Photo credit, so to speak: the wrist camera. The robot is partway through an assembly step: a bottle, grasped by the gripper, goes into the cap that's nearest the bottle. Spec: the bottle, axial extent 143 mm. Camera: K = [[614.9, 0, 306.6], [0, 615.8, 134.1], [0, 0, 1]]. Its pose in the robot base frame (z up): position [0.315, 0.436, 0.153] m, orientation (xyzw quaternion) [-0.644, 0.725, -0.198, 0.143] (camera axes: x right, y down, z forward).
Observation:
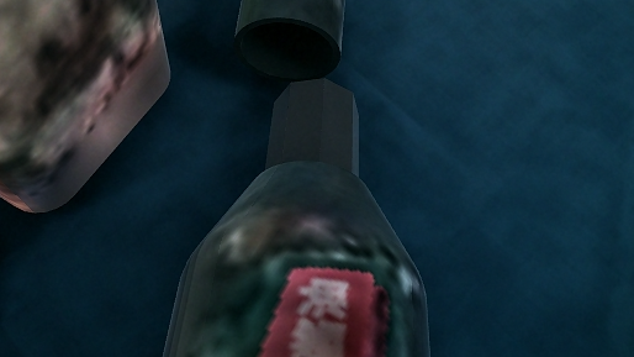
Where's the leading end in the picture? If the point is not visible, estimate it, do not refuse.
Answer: (316, 108)
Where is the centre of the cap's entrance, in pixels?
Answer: (286, 52)
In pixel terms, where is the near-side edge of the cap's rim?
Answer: (289, 22)
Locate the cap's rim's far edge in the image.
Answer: (285, 78)
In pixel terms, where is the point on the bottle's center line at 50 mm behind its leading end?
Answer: (302, 282)
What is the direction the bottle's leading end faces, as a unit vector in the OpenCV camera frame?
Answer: [0.07, -0.75, 0.66]
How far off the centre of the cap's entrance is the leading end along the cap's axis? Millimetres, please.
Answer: 9.5 mm
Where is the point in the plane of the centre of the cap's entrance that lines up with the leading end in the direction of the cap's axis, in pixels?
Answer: (319, 78)
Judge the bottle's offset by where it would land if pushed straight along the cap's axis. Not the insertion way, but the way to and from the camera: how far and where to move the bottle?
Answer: 10.0 mm closer to the camera
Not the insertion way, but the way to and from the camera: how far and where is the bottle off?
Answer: 10.0 mm too far from the camera
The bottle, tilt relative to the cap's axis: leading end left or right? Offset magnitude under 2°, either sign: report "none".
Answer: none
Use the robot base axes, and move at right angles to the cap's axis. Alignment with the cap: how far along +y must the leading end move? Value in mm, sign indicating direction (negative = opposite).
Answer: 8.8
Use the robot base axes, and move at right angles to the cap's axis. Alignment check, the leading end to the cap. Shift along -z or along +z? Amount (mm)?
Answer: +z, 10.2 mm
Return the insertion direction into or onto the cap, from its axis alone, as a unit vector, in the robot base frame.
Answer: [0.98, -0.22, 0.00]
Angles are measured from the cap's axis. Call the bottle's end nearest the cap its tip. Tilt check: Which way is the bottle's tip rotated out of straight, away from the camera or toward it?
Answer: The tip is rotated 13° away from the camera.
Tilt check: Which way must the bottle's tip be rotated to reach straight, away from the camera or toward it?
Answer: The tip must be rotated 13° toward the camera.
